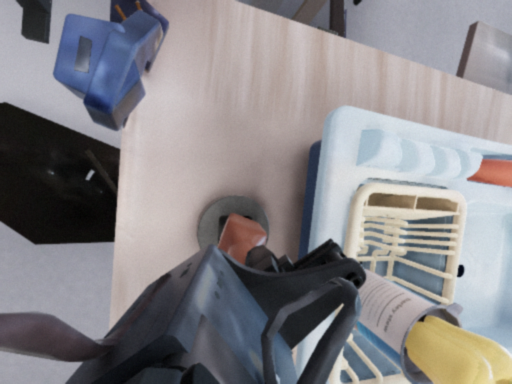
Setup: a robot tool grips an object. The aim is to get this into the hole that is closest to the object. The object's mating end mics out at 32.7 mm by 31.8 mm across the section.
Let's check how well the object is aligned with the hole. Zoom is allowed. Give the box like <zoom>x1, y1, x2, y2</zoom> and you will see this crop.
<zoom>210, 190, 320, 300</zoom>
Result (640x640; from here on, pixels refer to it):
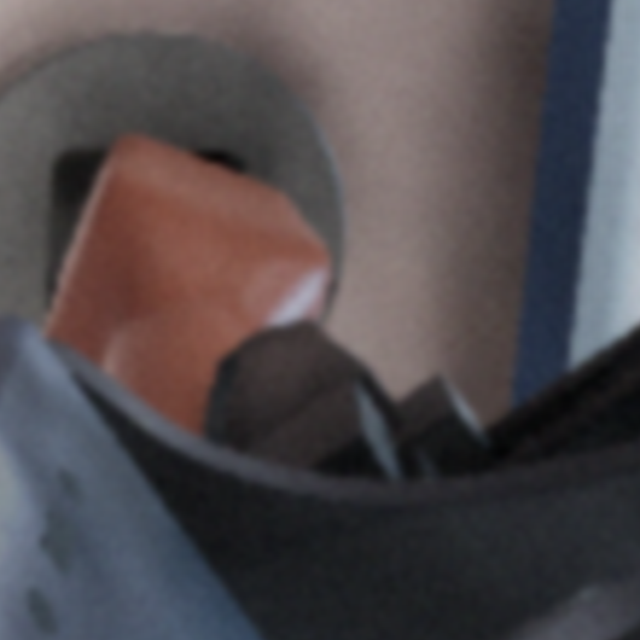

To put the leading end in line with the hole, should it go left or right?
Left

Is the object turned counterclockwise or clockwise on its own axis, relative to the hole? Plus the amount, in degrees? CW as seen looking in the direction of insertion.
18 degrees clockwise

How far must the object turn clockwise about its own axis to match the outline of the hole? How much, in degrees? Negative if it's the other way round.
-18

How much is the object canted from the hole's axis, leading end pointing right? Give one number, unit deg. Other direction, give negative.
13

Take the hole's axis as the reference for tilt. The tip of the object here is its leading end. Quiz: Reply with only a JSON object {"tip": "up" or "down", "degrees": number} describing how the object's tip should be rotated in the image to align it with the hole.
{"tip": "down", "degrees": 2}

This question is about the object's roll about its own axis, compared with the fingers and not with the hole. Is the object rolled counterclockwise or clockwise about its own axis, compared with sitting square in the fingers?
Counterclockwise
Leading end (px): (175,247)
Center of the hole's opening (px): (146,245)
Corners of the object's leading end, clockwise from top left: (119,124), (302,196), (229,367), (47,299)
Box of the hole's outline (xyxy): [41, 147, 248, 342]
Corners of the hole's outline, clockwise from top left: (53,147), (248,151), (234,338), (41,342)
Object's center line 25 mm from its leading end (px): (177,293)
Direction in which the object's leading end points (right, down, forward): [-0.08, -0.11, 0.99]

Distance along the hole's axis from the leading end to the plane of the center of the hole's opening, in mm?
Unclear from this far: about 0 to 18 mm. A closer look would settle it.
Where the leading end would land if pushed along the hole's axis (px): (164,238)
